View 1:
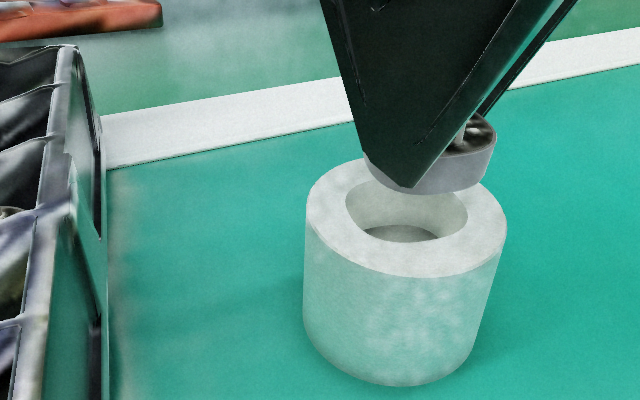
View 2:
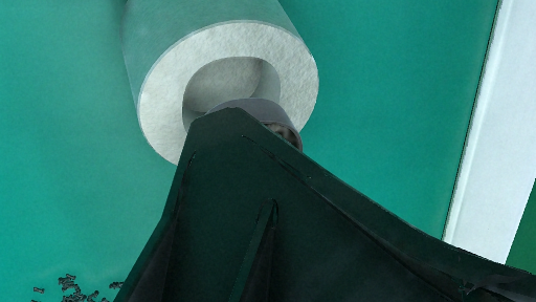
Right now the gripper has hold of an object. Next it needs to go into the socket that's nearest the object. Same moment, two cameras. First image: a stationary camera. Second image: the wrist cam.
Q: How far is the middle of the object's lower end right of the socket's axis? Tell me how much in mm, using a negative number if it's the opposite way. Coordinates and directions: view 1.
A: 2.2

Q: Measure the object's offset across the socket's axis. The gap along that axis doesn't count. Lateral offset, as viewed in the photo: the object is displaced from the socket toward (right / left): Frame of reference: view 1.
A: Right

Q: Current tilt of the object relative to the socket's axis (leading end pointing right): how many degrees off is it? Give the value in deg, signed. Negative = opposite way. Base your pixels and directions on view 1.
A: -1

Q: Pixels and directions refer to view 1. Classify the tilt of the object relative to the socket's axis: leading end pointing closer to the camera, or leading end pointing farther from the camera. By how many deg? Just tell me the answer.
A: 1° farther
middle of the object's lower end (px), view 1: (422, 166)
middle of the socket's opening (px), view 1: (405, 206)
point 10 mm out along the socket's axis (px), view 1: (411, 171)
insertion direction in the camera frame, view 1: [-0.04, 0.81, 0.59]
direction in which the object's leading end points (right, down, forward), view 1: [-0.05, 0.80, 0.59]
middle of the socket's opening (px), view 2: (231, 104)
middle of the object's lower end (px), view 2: (240, 140)
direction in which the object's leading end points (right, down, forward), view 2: [-0.28, -0.65, 0.71]
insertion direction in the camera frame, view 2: [-0.29, -0.64, 0.71]
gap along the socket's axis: 11.6 mm
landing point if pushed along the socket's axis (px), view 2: (228, 111)
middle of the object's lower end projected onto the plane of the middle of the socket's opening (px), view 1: (415, 207)
